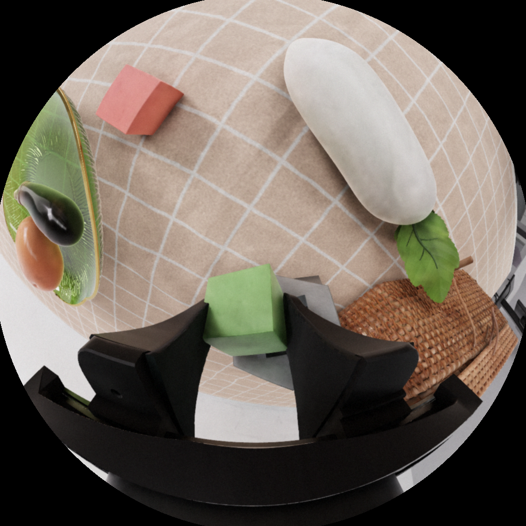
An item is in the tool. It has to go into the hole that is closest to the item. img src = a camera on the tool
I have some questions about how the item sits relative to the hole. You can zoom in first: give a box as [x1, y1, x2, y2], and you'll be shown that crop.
[200, 230, 380, 410]
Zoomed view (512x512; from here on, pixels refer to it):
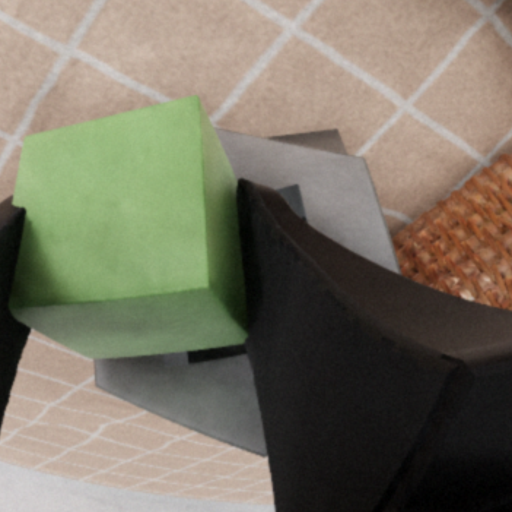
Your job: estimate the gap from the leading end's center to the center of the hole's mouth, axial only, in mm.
9.2 mm
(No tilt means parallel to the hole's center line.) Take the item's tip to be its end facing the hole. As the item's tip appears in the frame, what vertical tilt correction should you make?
Tip tilted up
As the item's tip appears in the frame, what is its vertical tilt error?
Tip tilted down
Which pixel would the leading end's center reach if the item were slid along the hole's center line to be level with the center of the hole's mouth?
[181, 287]
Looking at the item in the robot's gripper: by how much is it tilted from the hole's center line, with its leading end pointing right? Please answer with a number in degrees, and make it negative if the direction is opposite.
1.4
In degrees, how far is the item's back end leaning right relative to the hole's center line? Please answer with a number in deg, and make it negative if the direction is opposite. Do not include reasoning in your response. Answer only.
-1.4
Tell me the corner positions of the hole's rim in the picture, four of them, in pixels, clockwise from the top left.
[149, 220], [298, 183], [334, 334], [164, 368]
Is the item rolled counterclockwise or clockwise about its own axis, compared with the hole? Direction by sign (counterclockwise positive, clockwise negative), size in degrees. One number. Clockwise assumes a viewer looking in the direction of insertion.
-3.4
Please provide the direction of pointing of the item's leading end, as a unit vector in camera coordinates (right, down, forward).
[0.31, 0.62, 0.72]
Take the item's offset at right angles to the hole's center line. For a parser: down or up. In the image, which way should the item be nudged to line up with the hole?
up
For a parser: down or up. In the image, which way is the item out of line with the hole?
down
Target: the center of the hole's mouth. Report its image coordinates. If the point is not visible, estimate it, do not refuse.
[235, 275]
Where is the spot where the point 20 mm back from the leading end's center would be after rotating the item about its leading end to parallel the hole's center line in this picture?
[134, 245]
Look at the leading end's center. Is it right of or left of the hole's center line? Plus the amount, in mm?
Left, 12.2 mm
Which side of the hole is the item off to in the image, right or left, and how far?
Left, 12.2 mm
